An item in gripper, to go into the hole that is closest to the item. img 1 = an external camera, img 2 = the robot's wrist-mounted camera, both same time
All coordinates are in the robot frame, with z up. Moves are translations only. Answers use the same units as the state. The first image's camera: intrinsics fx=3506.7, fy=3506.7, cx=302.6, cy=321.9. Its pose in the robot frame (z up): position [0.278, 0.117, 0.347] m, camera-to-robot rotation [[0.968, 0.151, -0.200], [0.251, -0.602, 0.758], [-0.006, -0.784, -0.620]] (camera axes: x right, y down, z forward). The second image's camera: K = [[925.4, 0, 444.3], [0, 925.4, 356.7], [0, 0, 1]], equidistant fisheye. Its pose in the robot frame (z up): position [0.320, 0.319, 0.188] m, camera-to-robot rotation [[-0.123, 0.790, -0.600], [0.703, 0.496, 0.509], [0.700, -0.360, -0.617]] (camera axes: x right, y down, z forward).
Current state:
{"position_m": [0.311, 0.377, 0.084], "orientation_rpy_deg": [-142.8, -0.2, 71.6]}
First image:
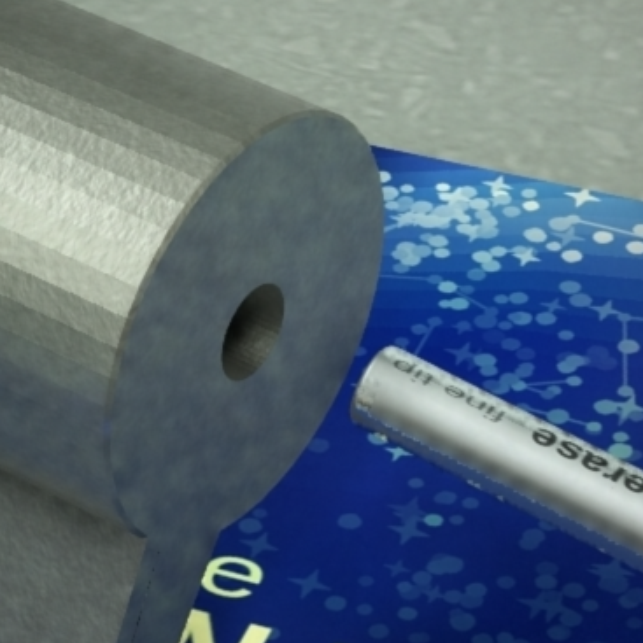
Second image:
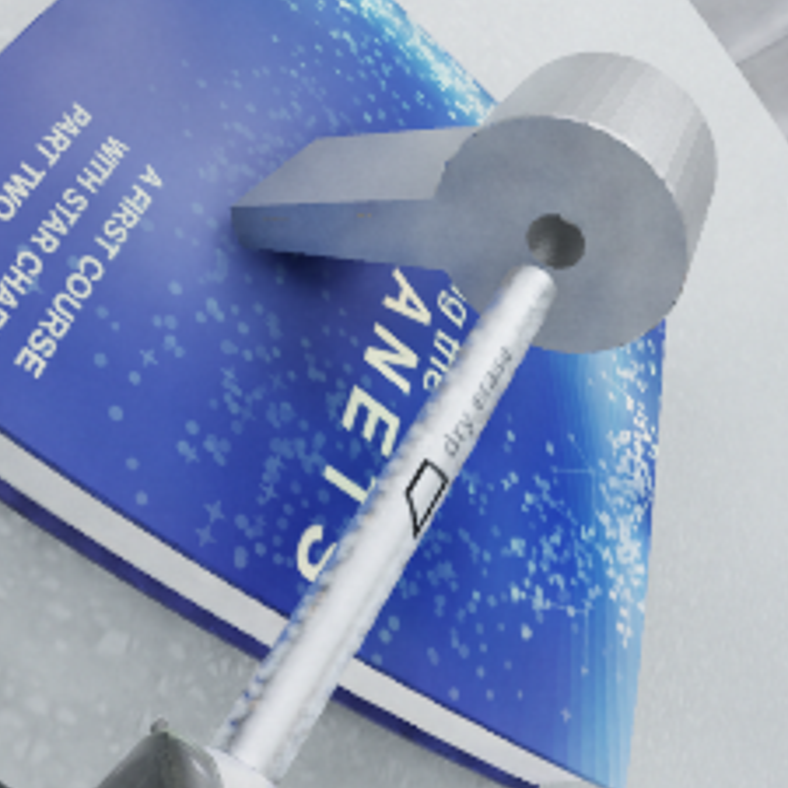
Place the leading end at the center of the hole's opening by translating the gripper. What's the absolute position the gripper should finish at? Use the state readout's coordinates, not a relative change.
[0.296, 0.382, 0.084]
